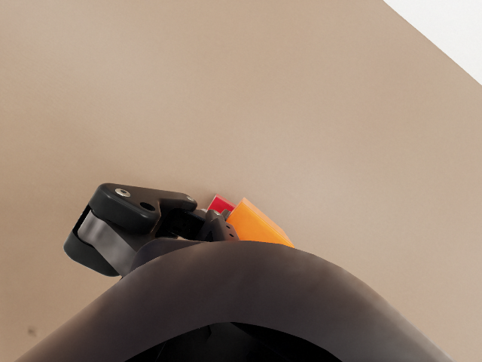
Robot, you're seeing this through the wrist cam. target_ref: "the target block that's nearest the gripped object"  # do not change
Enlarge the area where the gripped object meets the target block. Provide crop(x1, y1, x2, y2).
crop(180, 120, 340, 280)
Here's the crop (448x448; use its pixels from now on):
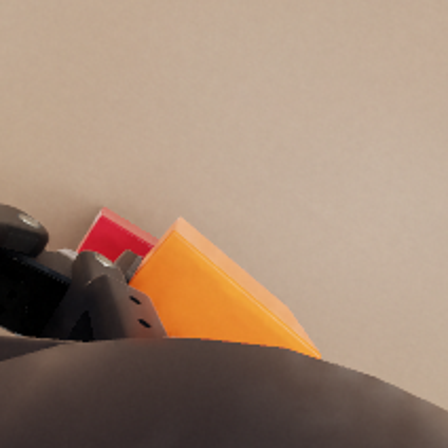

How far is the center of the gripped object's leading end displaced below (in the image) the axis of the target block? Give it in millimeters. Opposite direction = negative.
1.7

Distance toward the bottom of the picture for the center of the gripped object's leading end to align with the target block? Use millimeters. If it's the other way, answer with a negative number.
-1.7

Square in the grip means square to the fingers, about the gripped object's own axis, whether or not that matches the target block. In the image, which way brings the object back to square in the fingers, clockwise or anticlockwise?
anticlockwise

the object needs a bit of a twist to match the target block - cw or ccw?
ccw

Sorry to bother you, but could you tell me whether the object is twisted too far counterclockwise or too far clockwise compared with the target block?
Clockwise

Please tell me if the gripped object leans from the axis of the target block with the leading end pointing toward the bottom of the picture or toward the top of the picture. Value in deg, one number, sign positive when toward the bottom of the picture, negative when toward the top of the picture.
0.5

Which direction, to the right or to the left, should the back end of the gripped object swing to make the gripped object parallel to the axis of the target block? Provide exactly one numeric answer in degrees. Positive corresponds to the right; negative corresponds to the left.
8.9
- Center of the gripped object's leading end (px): [188, 315]
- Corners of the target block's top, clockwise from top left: [100, 213], [215, 282], [145, 399], [27, 331]
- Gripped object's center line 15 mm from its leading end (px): [187, 328]
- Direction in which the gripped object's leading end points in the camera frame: [0.05, 0.01, 1.00]
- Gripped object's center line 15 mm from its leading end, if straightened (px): [195, 328]
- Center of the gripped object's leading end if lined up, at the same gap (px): [123, 312]
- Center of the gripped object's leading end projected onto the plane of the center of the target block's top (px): [185, 309]
